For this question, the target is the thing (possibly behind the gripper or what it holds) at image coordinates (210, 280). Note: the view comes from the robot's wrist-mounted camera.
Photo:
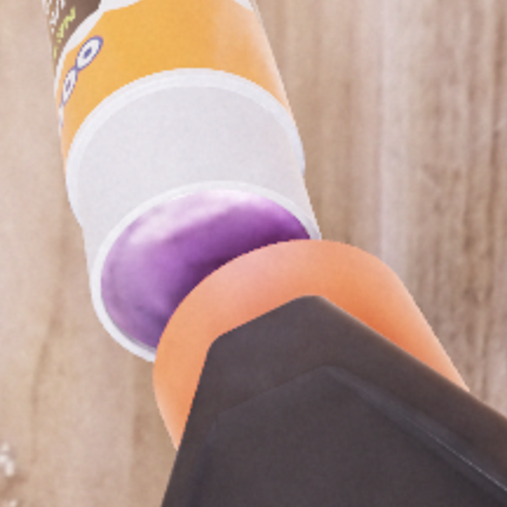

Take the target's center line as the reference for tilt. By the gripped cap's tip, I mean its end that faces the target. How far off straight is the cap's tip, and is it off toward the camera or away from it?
4.6°, away from the camera

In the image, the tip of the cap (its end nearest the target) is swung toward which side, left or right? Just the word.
left

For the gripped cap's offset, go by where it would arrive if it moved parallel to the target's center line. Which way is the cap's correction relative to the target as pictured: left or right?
Left

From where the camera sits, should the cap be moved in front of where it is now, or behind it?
in front

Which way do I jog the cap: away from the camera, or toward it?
toward
